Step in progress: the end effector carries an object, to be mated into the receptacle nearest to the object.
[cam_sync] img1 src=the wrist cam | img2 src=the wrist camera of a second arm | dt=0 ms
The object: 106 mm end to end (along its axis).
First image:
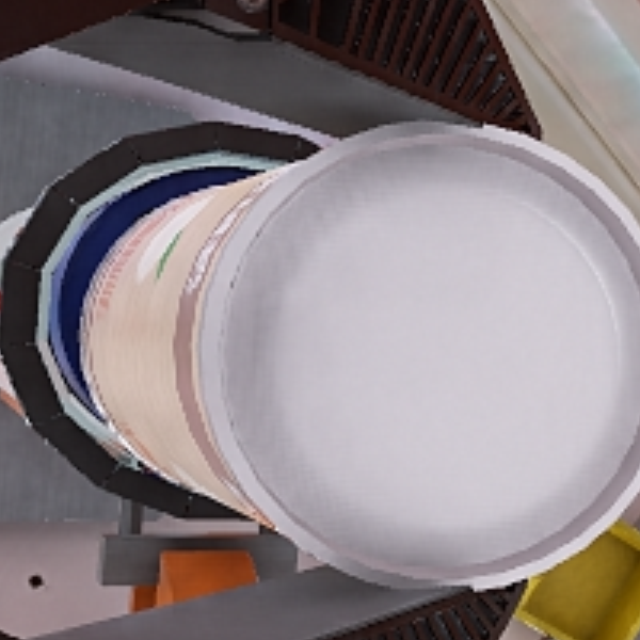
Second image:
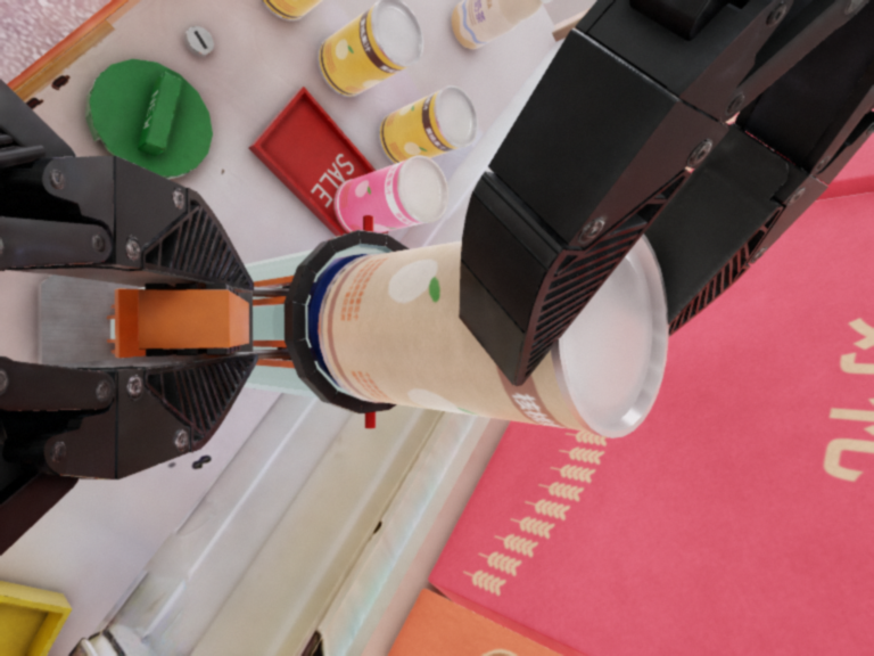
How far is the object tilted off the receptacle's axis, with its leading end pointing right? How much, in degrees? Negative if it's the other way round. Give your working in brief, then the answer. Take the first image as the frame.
Leading end at [269, 344]
50 mm back along its center line: [344, 349]
If it were straight, that would be at [342, 354]
The difference has a component of 3.0 px right
At about 6.55 px/mm, that's 3.0 / 6.55 = 0.5 mm
Its rear end leans asin(0.5 / 50) = 1° that way, so its leading end points left
Final answer: -1

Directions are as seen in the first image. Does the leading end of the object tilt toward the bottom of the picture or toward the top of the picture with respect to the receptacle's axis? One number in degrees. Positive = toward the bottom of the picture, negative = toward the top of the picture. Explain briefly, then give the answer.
Leading end at [269, 344]
50 mm back along its center line: [344, 349]
If it were straight, that would be at [342, 354]
The difference has a component of 4.5 px toward the top of the picture
At about 6.14 px/mm, that's 4.5 / 6.14 = 0.7 mm
Its rear end leans asin(0.7 / 50) = 1° that way, so its leading end points toward the bottom of the picture
Final answer: 1

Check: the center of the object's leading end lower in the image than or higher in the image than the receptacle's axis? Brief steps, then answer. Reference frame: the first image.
Leading end at [269, 344], receptacle at [243, 324]
Gap along the axis ≈ 9.7 mm
Pushed straight in, it lands at [257, 342]
Its miss has a component of 18.3 px toward the bottom of the picture
Scale that way ≈ 5.08 px/mm
Offset = 18.3 / 5.08 = 3.6 mm
Final answer: Lower
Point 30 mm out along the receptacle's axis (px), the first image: [280, 328]
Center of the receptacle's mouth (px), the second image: [374, 321]
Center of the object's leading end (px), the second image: [382, 328]
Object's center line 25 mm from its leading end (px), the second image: [423, 327]
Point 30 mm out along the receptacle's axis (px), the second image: [420, 320]
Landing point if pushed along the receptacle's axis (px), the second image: [368, 328]

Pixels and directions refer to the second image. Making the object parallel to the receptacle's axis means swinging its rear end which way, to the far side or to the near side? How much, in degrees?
Near side, 1 degree
